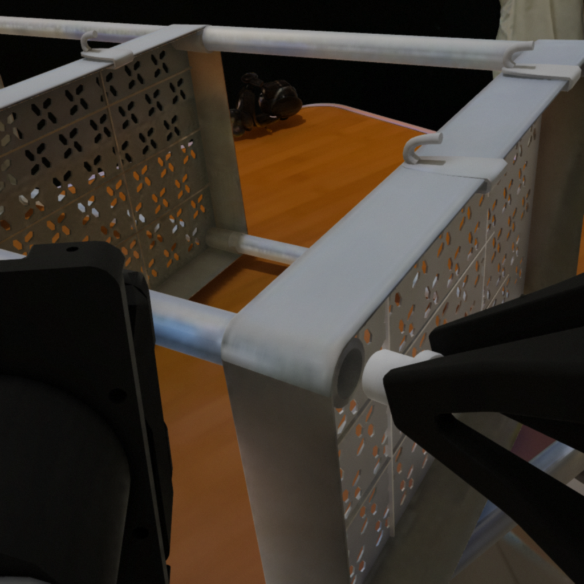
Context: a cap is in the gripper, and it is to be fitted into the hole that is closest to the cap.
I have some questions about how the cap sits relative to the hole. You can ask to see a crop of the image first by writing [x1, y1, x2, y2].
[290, 300, 410, 420]
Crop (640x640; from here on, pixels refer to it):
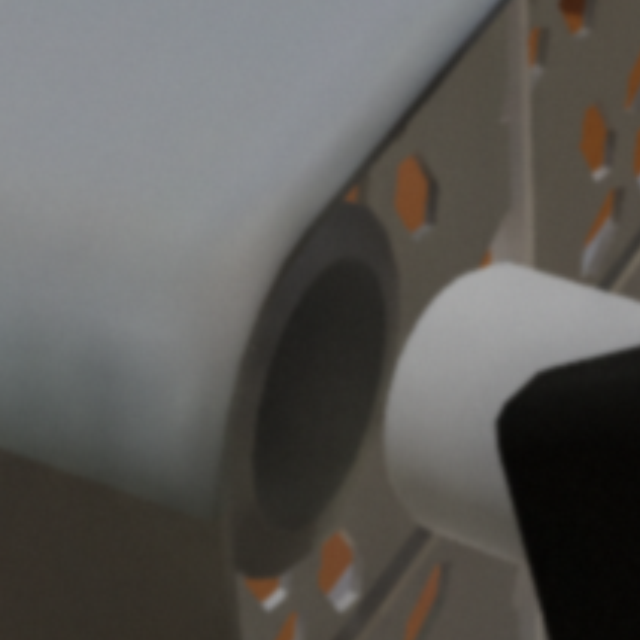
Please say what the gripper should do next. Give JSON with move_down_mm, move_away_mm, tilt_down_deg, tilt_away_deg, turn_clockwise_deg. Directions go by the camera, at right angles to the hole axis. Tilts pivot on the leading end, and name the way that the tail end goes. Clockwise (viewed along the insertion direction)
{"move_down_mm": 2.1, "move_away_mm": 2.1, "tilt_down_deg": -2, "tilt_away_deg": 11, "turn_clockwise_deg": 0}
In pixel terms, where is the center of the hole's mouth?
(318, 394)
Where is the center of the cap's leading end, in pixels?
(458, 391)
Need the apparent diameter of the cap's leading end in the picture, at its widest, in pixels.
279 px
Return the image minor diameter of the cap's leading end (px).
144 px
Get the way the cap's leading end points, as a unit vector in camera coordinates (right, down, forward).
[-0.75, -0.21, 0.63]
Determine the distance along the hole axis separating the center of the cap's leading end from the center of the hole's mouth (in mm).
7.6 mm
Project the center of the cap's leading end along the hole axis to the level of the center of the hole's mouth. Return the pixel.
(314, 348)
